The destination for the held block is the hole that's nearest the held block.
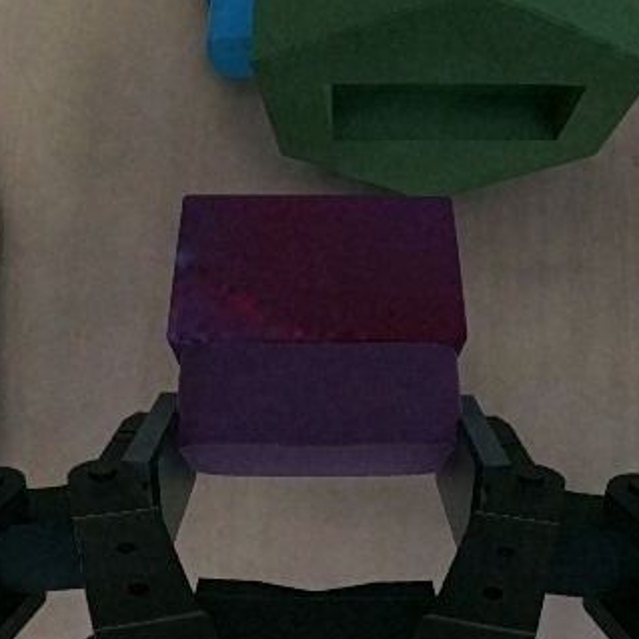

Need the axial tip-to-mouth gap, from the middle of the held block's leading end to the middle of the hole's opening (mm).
31.6
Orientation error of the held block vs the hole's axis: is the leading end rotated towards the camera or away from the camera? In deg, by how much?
16 degrees away
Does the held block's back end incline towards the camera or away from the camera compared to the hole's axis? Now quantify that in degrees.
16 degrees towards
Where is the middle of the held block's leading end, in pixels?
(317, 229)
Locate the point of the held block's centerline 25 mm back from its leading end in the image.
(317, 322)
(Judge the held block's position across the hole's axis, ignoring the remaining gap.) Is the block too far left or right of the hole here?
left
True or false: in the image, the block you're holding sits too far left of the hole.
True
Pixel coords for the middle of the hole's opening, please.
(451, 114)
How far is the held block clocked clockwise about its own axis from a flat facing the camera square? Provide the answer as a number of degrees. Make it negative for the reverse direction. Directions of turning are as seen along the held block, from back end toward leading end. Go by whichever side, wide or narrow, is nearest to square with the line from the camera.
0
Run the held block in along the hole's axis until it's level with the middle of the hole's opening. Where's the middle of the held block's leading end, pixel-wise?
(318, 113)
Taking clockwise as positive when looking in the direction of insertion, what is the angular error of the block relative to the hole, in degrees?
5°
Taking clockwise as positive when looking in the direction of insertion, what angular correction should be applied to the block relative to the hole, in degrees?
-5°
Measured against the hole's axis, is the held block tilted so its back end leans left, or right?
right
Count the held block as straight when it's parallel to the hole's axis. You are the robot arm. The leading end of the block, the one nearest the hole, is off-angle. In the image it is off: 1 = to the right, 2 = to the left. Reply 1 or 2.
2
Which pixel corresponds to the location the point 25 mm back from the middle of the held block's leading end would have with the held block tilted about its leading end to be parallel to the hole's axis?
(315, 330)
